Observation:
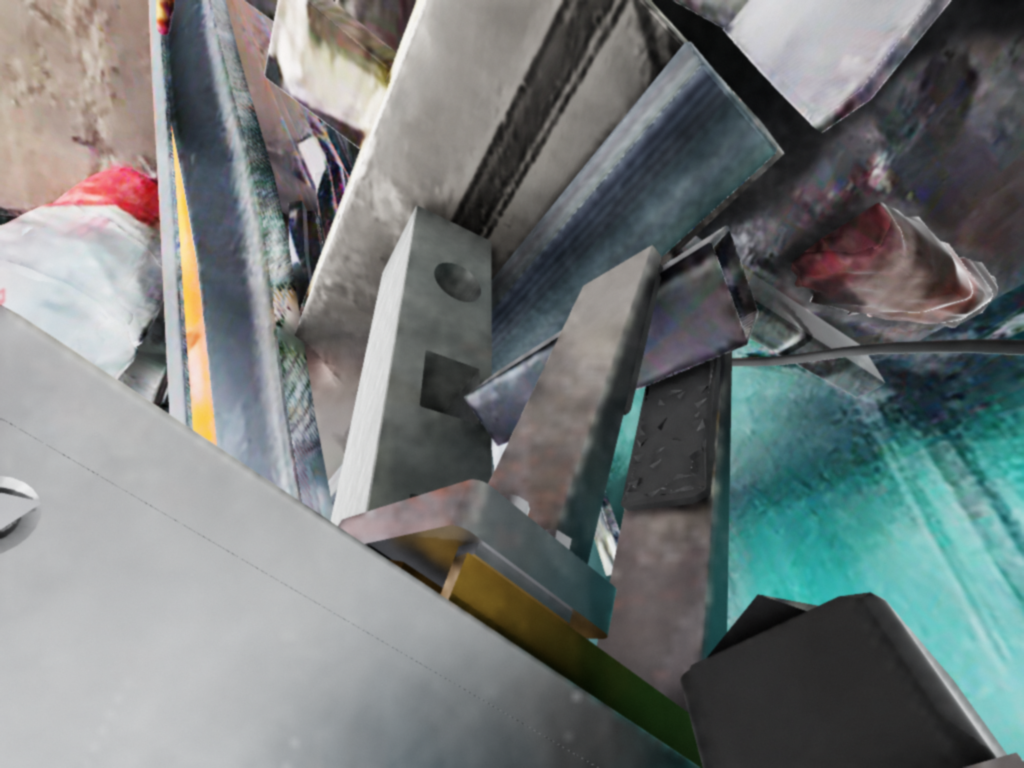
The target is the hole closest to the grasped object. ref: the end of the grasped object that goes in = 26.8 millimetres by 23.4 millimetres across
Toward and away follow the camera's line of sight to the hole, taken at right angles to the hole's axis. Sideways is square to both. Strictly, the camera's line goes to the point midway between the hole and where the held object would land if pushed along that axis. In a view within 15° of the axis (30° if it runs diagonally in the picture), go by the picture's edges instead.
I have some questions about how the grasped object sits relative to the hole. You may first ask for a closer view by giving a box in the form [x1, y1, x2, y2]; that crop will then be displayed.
[290, 130, 770, 610]
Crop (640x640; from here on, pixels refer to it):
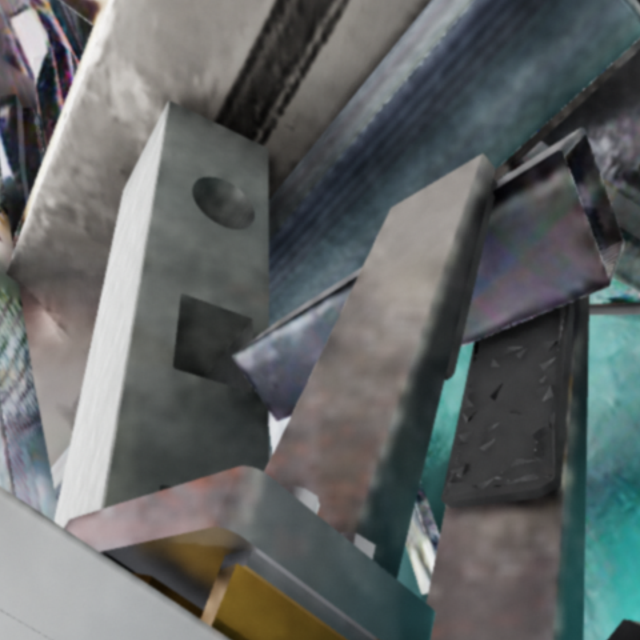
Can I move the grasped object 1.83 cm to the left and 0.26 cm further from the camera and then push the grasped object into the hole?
Not yet. Swing the grasped object's back end 14.0° to the left, pivoting on its leading end. Roll it 38.6° anticlockwise, as seen from its back end. Then make that move, and guide it straight in.
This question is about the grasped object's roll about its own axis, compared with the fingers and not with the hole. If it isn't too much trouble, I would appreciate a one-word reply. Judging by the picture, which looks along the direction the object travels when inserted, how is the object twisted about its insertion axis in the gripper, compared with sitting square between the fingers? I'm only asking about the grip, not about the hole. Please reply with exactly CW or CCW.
CW
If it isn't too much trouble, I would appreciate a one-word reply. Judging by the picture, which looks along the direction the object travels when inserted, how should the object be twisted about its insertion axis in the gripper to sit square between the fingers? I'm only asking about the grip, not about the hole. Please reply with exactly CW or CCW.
CCW
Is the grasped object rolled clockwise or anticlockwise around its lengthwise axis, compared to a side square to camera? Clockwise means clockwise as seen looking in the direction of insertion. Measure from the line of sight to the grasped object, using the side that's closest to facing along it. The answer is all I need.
anticlockwise
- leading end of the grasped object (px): [278, 368]
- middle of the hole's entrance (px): [215, 341]
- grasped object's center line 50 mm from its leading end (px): [423, 293]
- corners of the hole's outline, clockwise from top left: [180, 292], [253, 318], [251, 392], [172, 368]
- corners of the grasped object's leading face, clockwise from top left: [229, 356], [281, 317], [320, 379], [274, 424]
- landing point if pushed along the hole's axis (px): [258, 388]
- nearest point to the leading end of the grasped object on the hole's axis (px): [233, 320]
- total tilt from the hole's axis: 14.0°
